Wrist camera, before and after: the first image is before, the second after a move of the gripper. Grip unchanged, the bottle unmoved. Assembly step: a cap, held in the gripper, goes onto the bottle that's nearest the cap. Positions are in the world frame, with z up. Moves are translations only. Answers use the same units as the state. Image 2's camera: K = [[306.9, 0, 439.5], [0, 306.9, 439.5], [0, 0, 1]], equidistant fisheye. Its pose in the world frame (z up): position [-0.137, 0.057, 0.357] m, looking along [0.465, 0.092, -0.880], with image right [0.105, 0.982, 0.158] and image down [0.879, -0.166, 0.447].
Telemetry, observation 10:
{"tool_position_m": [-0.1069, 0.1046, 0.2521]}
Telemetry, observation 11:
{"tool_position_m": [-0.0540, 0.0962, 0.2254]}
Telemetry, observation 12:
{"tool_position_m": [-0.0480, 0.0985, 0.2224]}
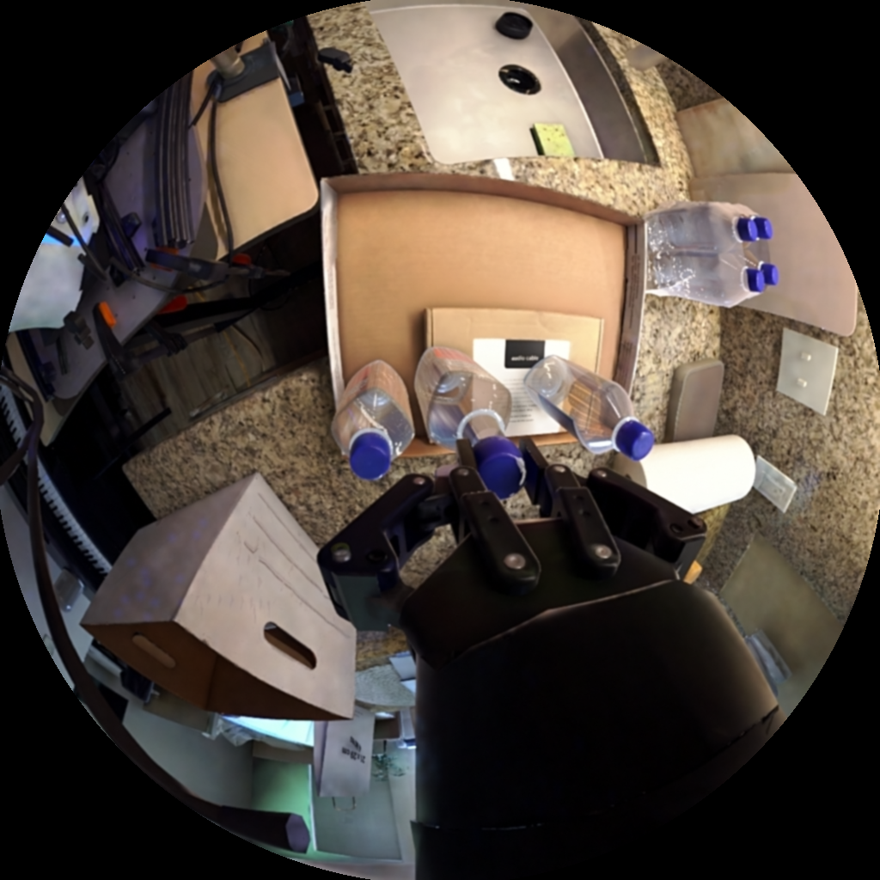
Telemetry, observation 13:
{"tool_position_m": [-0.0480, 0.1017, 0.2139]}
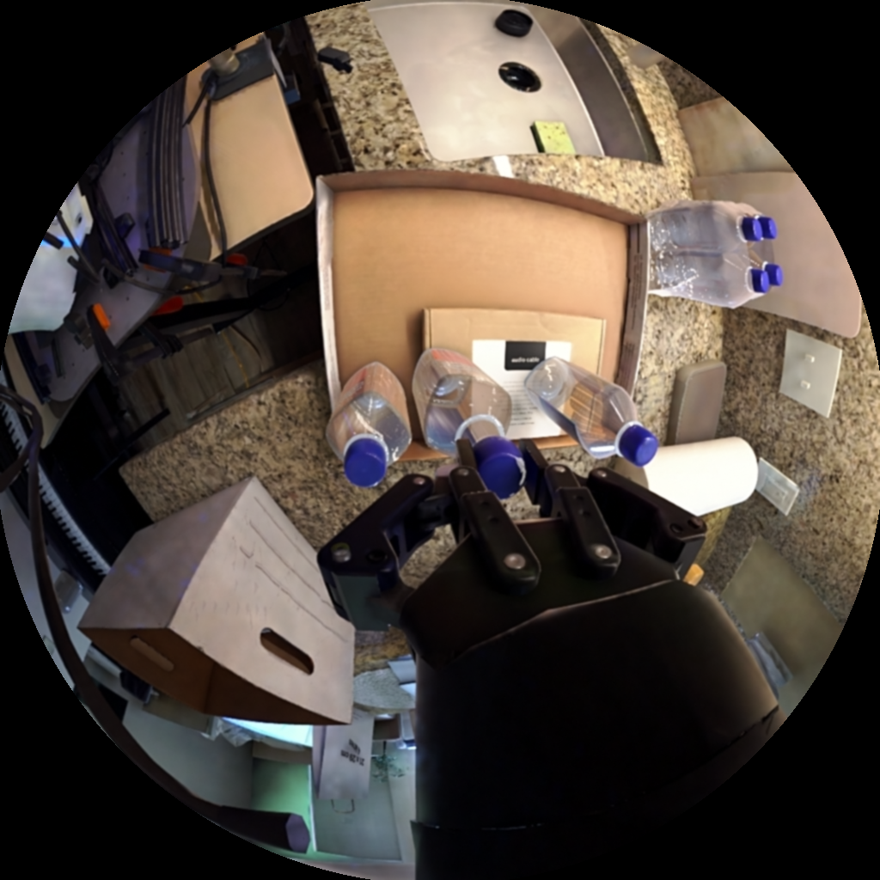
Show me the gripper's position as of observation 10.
[-0.1069, 0.1046, 0.2521]
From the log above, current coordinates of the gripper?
[-0.0480, 0.1017, 0.2139]
